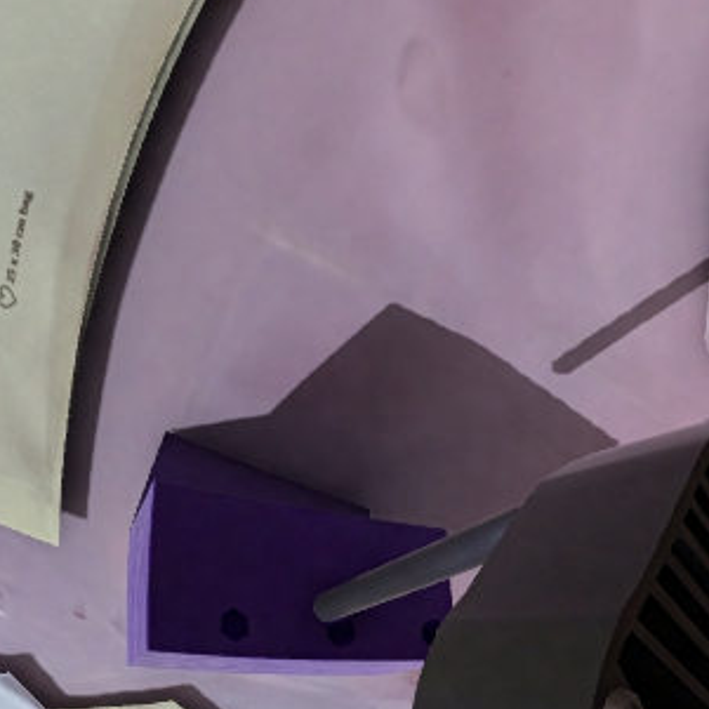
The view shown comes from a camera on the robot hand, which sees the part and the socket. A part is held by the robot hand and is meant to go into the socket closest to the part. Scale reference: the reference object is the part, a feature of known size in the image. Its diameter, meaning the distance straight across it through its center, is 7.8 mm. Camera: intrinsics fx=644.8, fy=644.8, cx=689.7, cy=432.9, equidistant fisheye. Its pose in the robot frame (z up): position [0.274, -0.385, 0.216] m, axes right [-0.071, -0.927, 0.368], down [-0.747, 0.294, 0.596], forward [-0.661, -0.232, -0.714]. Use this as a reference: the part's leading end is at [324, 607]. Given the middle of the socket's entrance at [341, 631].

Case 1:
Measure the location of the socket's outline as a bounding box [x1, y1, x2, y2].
[326, 615, 355, 647]
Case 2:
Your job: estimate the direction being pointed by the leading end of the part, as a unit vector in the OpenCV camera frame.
[-0.81, 0.36, 0.47]
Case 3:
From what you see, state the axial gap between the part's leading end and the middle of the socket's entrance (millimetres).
8.9 mm
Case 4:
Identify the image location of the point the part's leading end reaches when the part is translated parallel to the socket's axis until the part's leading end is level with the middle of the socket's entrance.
[313, 612]
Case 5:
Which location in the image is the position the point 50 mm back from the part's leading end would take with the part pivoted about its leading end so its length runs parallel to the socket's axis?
[413, 570]
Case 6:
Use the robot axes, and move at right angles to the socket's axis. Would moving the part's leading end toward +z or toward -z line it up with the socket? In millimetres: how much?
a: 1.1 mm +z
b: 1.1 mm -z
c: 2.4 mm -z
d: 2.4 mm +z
d
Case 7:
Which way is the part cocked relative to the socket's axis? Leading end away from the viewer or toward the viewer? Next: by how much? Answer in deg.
Toward, 1 degree
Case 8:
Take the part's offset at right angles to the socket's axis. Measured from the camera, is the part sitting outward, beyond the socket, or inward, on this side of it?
Inward
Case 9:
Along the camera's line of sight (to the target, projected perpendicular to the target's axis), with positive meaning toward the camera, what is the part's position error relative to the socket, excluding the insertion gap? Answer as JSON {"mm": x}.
{"mm": 6.5}
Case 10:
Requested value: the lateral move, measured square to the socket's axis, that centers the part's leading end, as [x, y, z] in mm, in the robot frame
[-8.6, -4.8, 2.4]
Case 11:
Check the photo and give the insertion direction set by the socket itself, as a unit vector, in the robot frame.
[-0.53, 0.73, -0.43]
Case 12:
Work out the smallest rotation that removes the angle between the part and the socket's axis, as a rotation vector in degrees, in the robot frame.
[-1, 0, 1]
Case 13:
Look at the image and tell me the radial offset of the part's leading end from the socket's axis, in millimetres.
10.1 mm
